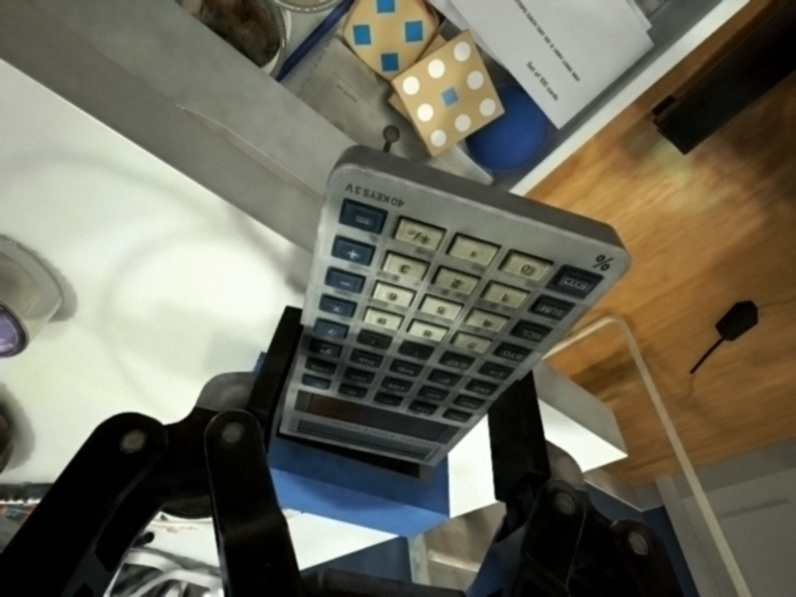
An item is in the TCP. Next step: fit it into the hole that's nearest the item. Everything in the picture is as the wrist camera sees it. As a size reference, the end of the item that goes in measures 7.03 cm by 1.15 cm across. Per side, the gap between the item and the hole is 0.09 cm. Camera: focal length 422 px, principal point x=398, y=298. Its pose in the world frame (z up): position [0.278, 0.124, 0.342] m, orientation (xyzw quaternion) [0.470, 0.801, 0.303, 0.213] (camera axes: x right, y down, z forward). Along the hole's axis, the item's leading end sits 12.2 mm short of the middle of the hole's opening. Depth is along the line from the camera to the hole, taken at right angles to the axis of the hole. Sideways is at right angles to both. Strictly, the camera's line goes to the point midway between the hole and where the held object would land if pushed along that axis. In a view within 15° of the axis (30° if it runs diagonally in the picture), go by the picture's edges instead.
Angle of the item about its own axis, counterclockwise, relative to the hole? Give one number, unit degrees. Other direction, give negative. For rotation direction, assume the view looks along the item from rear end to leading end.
-1
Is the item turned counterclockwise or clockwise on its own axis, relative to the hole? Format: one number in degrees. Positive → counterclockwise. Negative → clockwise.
-1
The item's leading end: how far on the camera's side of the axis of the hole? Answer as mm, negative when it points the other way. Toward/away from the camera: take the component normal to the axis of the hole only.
2.6
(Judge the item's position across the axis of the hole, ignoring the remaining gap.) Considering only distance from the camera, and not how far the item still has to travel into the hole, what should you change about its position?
Move it farther from the camera
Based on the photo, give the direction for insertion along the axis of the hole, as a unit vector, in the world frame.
[1.00, 0.00, 0.00]
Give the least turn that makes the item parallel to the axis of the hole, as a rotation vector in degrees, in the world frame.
[0, -4, -11]
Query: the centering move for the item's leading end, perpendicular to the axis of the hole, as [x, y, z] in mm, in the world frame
[0.0, 0.9, -2.4]
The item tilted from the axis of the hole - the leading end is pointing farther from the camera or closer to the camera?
Farther
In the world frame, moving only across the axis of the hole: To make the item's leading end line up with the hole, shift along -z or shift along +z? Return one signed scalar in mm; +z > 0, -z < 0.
-2.4
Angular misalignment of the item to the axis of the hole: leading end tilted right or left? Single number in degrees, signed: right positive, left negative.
7
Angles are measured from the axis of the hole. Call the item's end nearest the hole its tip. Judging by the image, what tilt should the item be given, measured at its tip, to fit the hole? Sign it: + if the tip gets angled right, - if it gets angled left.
-7°
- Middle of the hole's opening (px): x=352, y=445
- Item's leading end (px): x=361, y=438
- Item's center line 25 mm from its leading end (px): x=374, y=414
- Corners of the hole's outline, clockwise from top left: x=282, y=409, x=419, y=452, x=419, y=478, x=274, y=436
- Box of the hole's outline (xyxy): [274, 409, 419, 478]
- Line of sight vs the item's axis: 25°
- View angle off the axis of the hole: 33°
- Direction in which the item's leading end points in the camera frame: [-0.28, 0.63, 0.72]
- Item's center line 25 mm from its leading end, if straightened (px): x=386, y=412
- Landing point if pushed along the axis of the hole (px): x=350, y=449
